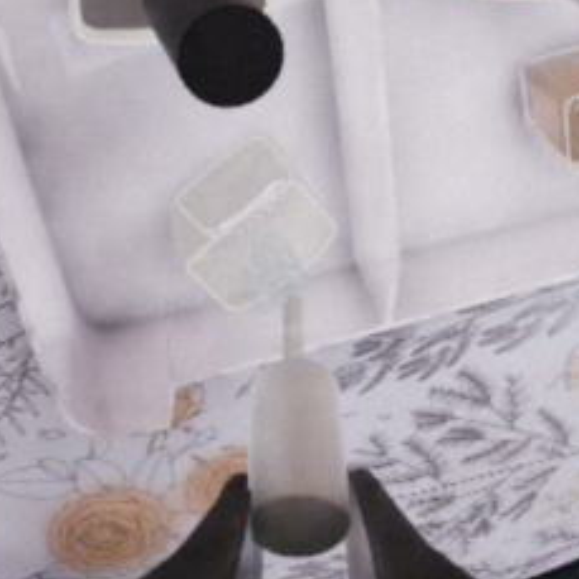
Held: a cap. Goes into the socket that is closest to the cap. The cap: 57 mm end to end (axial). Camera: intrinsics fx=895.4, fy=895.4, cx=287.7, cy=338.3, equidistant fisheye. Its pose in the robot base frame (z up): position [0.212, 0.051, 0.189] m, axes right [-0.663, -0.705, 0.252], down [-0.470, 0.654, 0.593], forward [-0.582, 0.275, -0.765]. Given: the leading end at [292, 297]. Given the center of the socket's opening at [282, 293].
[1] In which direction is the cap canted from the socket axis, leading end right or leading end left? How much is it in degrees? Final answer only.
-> Right, 13°
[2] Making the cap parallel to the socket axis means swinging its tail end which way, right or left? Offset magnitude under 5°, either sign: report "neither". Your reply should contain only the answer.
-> Right
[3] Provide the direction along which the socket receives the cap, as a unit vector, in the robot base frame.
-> [0.00, 0.00, -1.00]
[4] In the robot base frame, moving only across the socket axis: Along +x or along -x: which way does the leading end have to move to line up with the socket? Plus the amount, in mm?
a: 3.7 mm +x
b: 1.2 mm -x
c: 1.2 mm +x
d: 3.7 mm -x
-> c
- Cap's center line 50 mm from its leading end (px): [297, 492]
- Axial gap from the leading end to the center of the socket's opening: 1.7 mm
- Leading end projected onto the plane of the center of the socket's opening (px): [290, 292]
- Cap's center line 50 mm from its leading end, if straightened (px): [374, 478]
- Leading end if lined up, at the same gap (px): [284, 297]
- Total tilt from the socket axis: 14°
